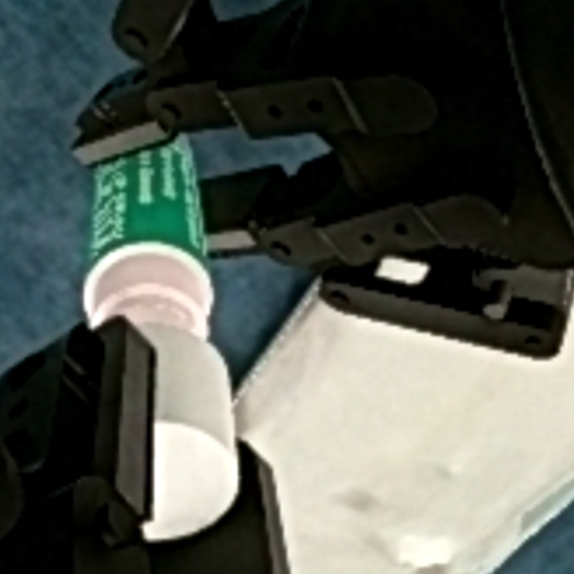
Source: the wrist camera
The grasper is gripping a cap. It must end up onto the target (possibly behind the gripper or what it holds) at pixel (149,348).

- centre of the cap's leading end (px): (150, 385)
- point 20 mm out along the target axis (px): (150, 421)
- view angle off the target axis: 37°
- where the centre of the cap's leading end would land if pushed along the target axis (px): (149, 339)
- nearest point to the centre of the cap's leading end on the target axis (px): (150, 394)
